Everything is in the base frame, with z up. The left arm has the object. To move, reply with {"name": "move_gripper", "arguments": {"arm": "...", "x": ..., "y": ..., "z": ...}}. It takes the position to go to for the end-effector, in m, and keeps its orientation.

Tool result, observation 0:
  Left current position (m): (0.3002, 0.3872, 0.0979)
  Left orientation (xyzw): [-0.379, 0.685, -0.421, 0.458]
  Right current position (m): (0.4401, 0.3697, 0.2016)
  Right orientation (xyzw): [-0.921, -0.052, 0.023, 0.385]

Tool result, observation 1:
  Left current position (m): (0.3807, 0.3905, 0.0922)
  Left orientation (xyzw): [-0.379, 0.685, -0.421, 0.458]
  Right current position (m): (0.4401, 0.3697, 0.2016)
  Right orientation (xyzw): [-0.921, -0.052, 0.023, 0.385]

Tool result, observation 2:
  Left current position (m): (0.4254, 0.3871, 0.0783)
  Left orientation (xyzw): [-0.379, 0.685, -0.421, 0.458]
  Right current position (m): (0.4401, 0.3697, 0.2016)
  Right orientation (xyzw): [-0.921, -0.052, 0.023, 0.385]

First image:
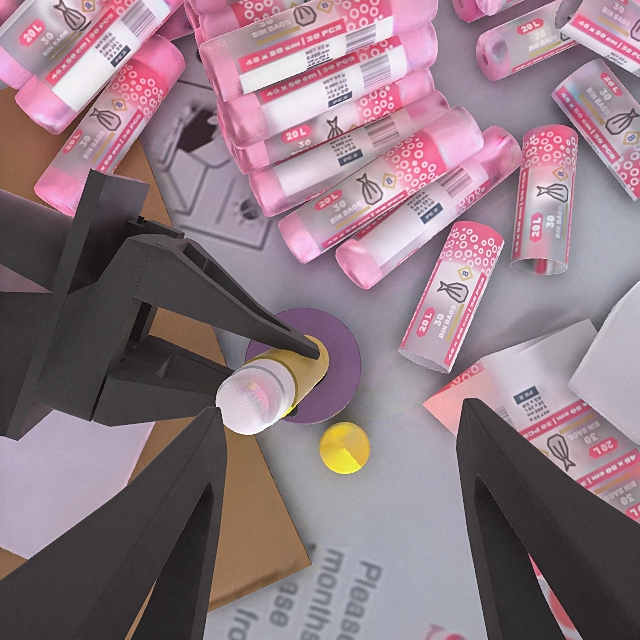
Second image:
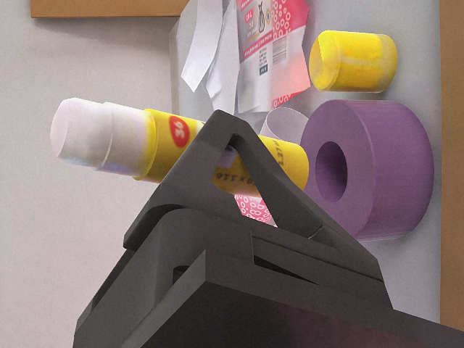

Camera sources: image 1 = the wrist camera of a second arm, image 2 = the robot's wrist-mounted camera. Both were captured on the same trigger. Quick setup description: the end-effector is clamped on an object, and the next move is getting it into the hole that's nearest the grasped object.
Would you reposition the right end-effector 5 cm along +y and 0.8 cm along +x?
{"name": "move_gripper", "arguments": {"arm": "right", "x": 0.4481, "y": 0.4197, "z": 0.2016}}
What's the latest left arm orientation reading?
[-0.379, 0.685, -0.421, 0.458]
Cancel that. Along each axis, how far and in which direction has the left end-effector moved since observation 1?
(0.0447, -0.0034, -0.0139)
